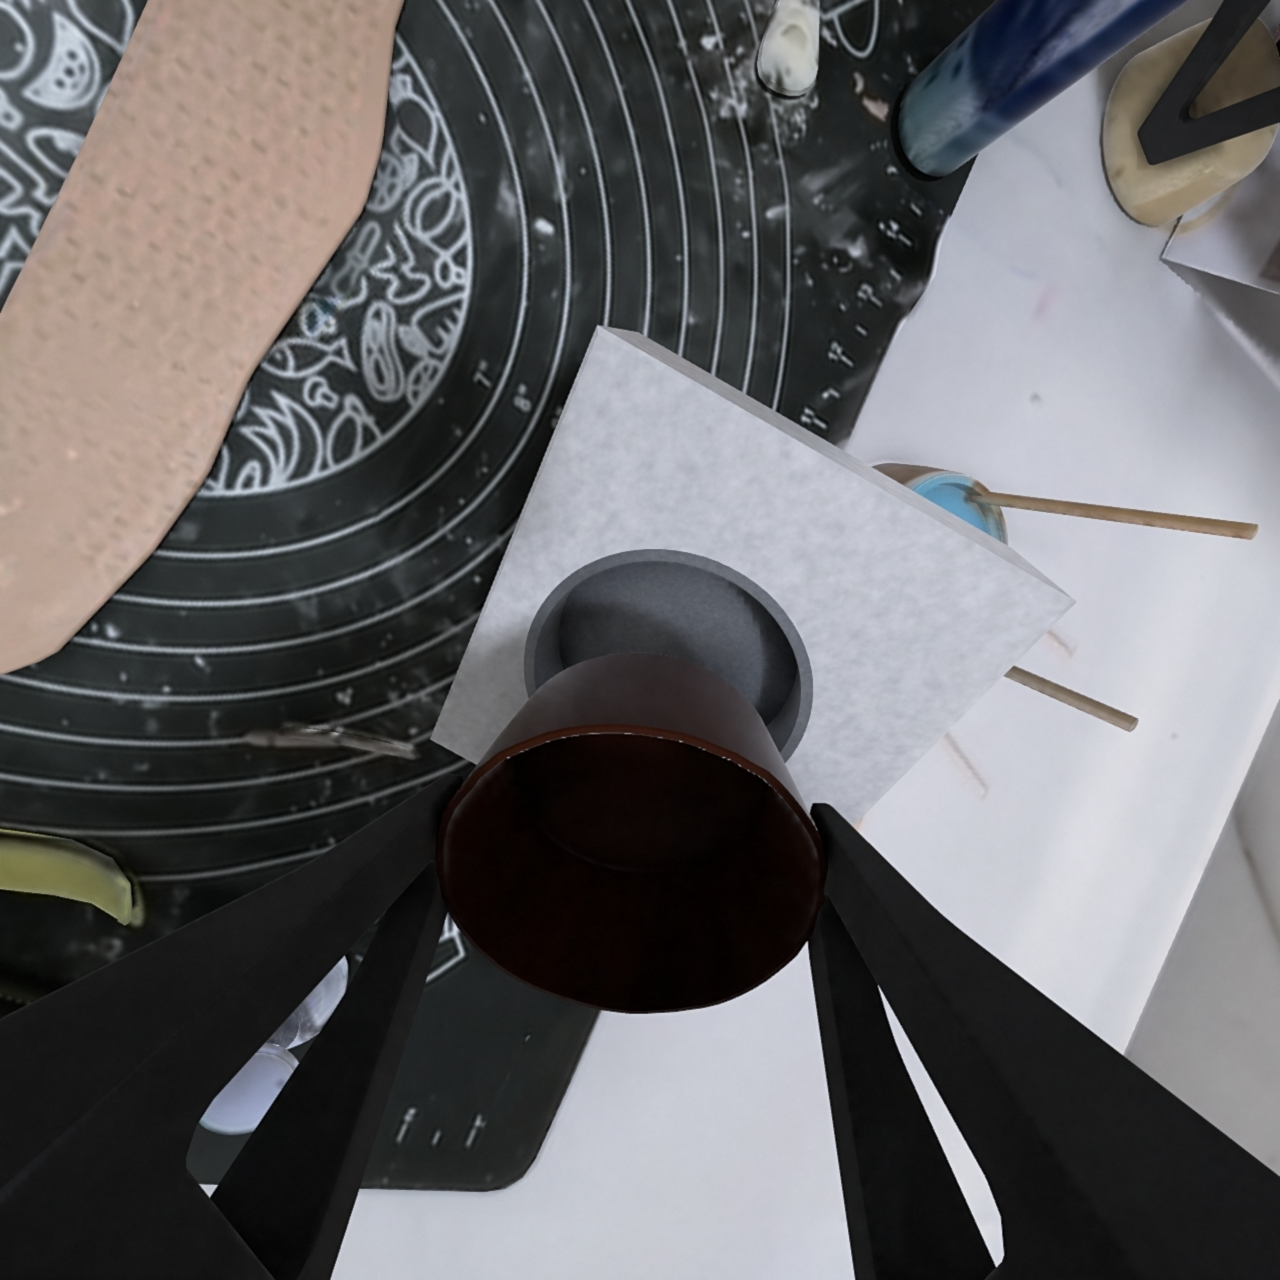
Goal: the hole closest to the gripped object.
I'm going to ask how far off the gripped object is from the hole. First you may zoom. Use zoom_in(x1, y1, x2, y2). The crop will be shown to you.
zoom_in(350, 440, 930, 1020)
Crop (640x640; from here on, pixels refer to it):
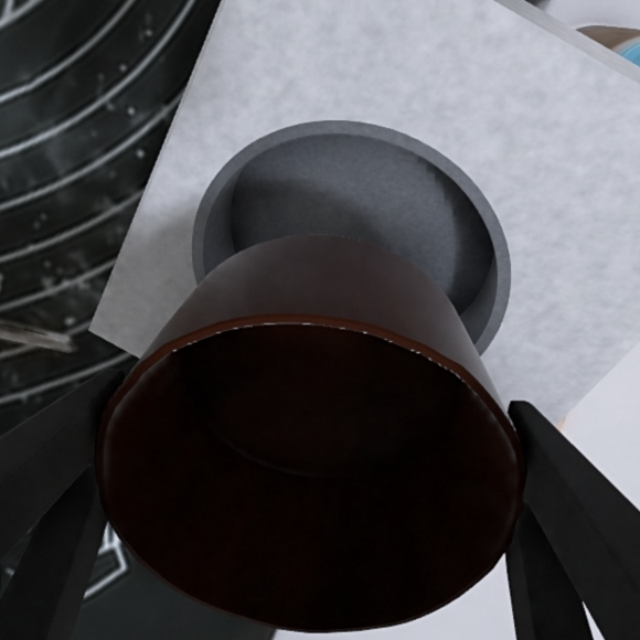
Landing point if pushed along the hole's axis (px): [336, 315]
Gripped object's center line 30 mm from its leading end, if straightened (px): [279, 483]

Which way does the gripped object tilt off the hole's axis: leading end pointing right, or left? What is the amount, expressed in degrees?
Left, 8°

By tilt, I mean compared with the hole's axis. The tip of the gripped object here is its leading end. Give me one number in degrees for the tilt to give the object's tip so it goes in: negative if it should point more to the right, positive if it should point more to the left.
-8°
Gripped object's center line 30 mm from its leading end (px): [307, 486]

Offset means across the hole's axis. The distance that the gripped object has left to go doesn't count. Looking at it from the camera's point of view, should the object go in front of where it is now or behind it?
front

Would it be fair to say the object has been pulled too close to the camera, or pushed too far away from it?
pushed
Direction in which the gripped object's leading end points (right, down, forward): [0.07, -0.43, 0.90]
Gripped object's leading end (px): [320, 361]

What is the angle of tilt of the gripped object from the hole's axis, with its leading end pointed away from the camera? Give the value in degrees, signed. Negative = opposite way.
2

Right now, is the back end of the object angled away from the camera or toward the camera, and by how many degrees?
Toward the camera, 2 degrees
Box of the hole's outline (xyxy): [203, 133, 496, 394]
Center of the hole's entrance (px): [343, 276]
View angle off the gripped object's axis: 38°
